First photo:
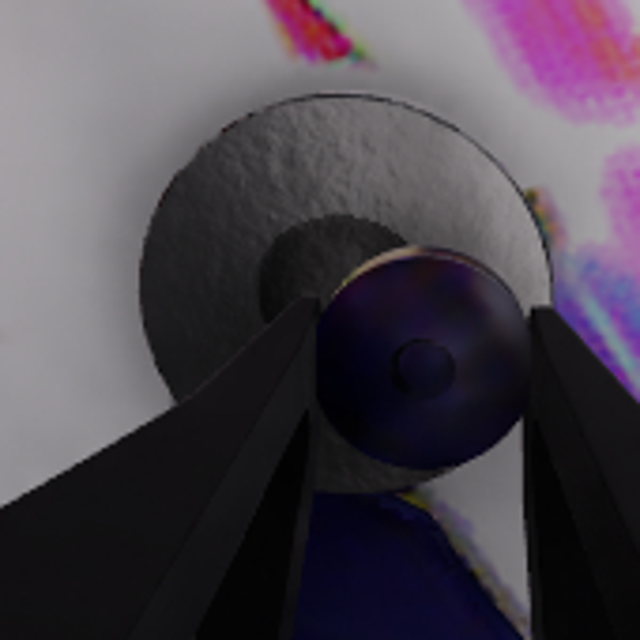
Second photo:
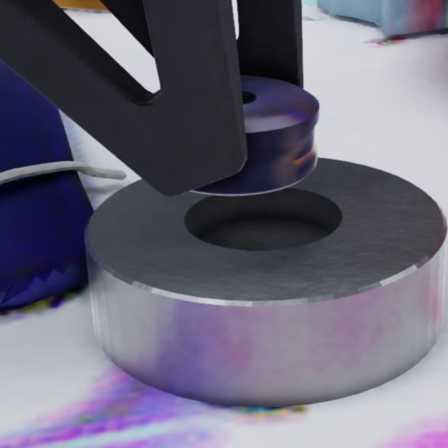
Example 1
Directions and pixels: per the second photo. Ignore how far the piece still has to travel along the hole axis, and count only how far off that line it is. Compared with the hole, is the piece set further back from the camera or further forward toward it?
Further forward

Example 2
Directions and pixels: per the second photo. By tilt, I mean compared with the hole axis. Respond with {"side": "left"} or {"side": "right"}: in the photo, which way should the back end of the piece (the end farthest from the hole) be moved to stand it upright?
{"side": "left"}

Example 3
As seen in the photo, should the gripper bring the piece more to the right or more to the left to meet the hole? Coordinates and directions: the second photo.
It should bring it more to the right.

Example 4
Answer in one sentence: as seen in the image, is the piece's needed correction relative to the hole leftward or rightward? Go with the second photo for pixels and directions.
Its needed correction is rightward.

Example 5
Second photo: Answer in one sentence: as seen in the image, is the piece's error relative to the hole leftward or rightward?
Its error is leftward.
